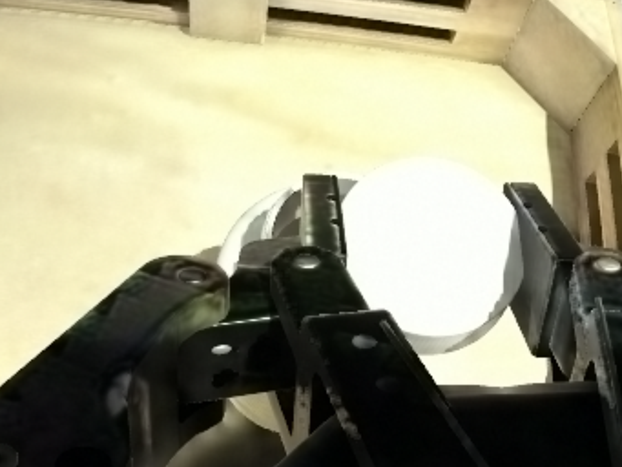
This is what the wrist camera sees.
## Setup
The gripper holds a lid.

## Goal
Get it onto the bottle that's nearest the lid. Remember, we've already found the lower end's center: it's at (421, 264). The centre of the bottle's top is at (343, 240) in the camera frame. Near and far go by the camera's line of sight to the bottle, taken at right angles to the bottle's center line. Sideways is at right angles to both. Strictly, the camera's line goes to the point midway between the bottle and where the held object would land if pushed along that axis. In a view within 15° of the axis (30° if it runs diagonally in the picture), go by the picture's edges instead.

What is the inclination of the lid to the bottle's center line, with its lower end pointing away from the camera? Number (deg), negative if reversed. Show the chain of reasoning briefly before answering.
If it were straight, the lid would be seen about 26° from end-on
It's seen about 27° from end-on
Its upper end leans 27 - 26 = 1° farther from the camera, so its lower end points closer to the camera
=> -1
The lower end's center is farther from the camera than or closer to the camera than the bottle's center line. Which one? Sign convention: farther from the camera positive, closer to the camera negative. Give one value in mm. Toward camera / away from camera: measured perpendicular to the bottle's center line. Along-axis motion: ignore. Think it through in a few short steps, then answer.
Lower end at (421, 264), bottle at (343, 240)
Gap along the axis ≈ 6.8 mm
Pushed straight on, it lands at (414, 276)
Its miss has a component of 2.4 px closer to the camera
Scale that way ≈ 4.16 px/mm
Offset = 2.4 / 4.16 = 0.6 mm
=> -0.6
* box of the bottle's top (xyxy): [264, 170, 421, 316]
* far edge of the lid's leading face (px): (454, 190)
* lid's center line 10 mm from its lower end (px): (430, 244)
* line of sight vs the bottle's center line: 25 deg
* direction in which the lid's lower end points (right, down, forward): [0.00, 0.57, 0.82]
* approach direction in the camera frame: [-0.05, 0.53, 0.84]
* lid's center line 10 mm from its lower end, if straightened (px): (433, 245)
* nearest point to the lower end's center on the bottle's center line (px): (348, 227)
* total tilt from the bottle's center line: 4 deg
